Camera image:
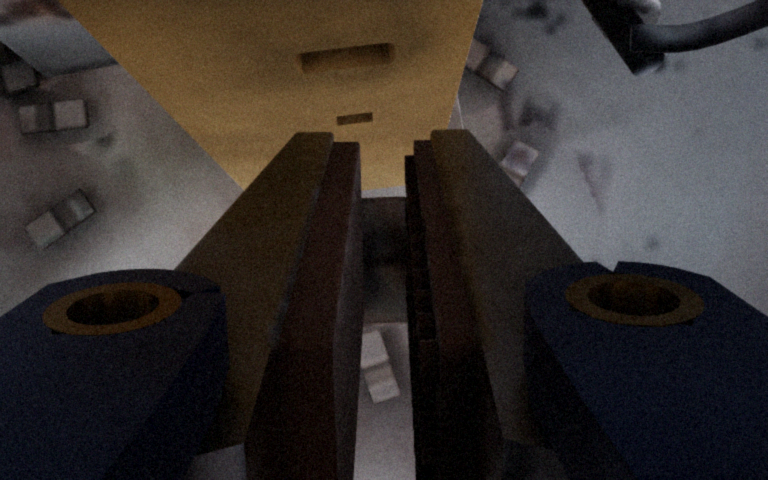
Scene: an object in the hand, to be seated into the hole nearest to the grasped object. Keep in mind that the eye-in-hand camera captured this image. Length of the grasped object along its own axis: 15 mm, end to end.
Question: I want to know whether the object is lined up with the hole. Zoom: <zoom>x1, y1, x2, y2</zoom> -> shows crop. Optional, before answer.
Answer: <zoom>160, 0, 580, 420</zoom>
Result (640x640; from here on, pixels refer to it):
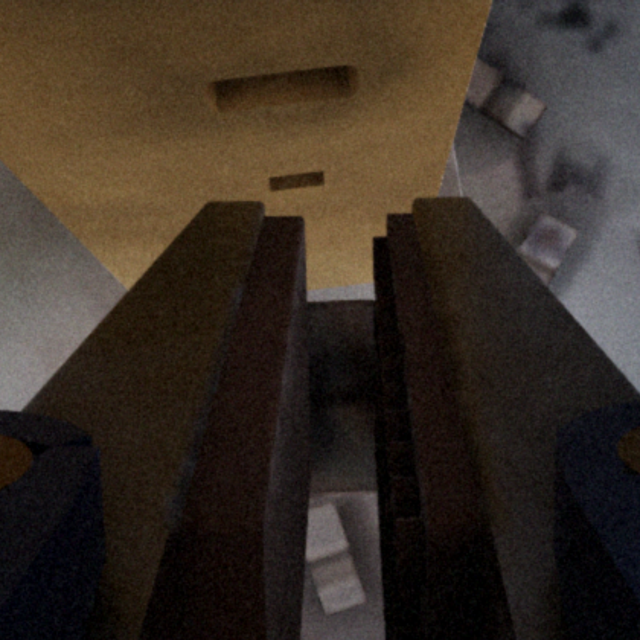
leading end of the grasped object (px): (337,302)
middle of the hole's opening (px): (282,89)
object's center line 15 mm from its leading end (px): (344,490)
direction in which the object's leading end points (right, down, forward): [-0.04, -0.99, 0.13]
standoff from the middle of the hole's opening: 17 mm
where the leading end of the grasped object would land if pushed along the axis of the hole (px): (311,97)

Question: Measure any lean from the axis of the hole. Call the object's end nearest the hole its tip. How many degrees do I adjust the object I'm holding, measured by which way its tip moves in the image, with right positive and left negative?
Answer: -5°

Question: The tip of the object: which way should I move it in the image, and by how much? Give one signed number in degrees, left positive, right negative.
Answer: 5°

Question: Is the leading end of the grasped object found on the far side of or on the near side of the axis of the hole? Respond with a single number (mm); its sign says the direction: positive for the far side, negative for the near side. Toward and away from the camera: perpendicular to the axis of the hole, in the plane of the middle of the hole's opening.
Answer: 3

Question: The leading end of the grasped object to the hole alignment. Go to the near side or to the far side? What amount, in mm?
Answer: near side, 3 mm
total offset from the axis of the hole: 4 mm
